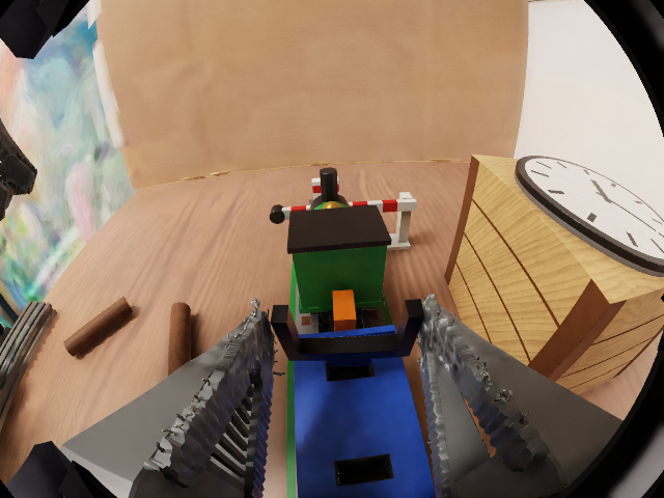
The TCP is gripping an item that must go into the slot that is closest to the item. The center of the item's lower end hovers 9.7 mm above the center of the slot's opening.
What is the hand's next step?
Tilt the item's tail end 7 deg away from the camera, pivoting on its leading end. Roll it 5 deg counterclockwise, as seen from its tail end. Then guide it straight in.
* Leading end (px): (349, 359)
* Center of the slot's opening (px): (349, 369)
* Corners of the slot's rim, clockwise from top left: (327, 363), (369, 358), (372, 374), (328, 379)
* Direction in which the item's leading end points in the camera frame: [0.07, 0.72, 0.70]
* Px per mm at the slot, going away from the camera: 1.7
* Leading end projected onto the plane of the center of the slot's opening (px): (349, 369)
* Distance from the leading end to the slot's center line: 0.2 mm
